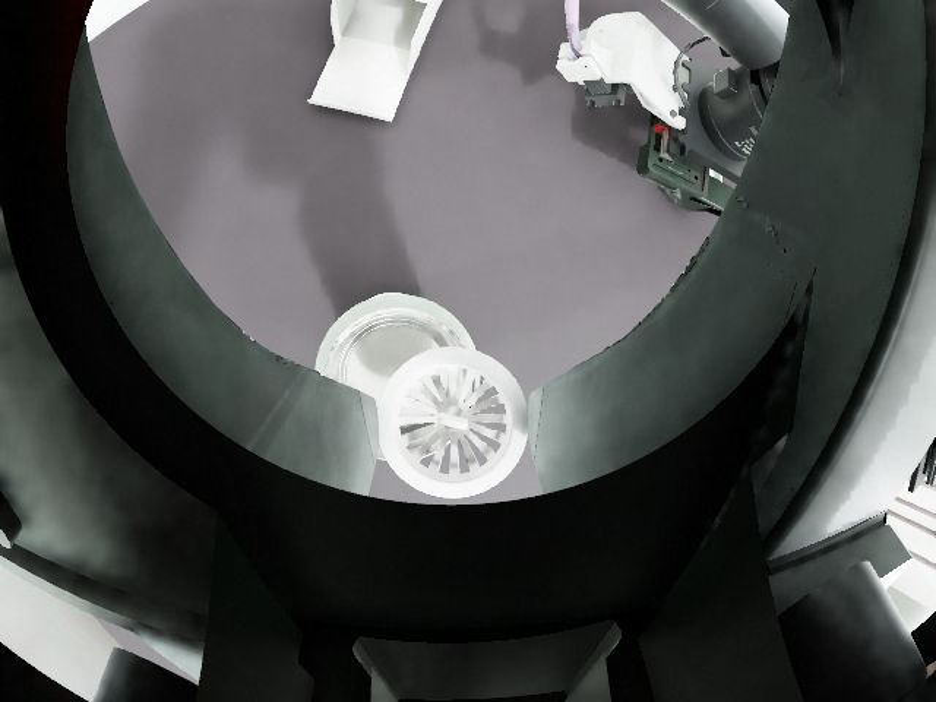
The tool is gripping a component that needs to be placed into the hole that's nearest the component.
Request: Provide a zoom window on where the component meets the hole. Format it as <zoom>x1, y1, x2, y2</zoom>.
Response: <zoom>290, 170, 700, 580</zoom>
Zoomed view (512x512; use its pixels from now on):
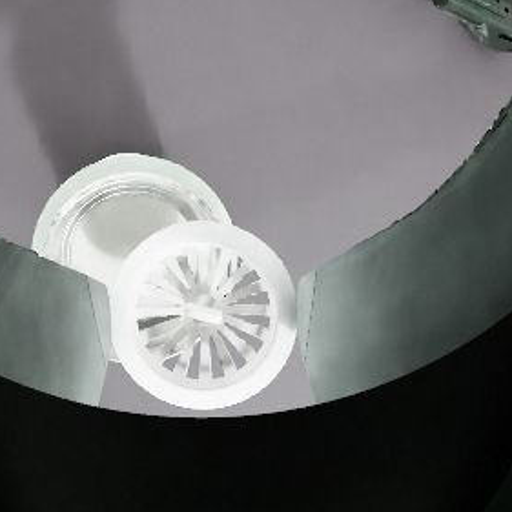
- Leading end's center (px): [204, 310]
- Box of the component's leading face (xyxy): [143, 249, 264, 369]
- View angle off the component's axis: 5°
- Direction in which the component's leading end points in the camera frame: [-0.01, 0.07, 1.00]

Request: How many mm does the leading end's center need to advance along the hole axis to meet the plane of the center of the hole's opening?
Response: Unclear when looking along the axis: probably 2 to 17 mm. A look from the side would help.
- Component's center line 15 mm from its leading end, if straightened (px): [214, 329]

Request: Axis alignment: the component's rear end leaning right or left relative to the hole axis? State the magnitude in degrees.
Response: Left, 6°

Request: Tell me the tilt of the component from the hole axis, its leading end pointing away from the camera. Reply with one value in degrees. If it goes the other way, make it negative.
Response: +15

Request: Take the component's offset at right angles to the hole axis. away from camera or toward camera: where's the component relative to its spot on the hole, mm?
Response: away from camera, 13 mm

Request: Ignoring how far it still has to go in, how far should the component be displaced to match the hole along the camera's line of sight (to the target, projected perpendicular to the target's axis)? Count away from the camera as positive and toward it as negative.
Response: -13 mm
